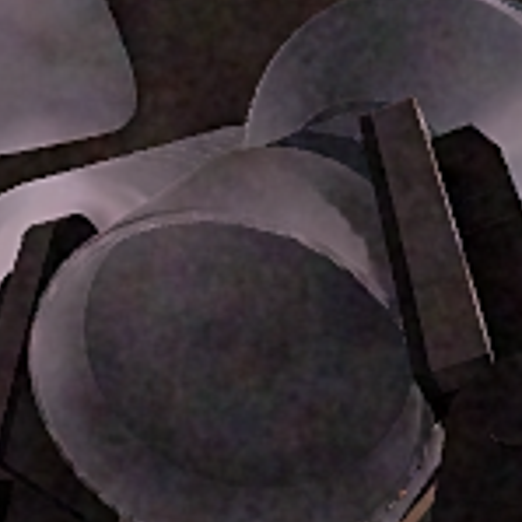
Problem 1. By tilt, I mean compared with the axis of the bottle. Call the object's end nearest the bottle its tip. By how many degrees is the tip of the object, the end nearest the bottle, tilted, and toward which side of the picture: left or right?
12° to the left

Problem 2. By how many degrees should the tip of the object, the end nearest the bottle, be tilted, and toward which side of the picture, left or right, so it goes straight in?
12° to the right

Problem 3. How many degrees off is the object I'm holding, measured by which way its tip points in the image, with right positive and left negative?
-12°

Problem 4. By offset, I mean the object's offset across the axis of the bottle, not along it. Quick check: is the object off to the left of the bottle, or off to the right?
It's off to the right.

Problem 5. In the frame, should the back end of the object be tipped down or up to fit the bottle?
up

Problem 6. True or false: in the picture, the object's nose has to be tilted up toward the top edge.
False

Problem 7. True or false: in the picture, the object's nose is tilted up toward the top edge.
True
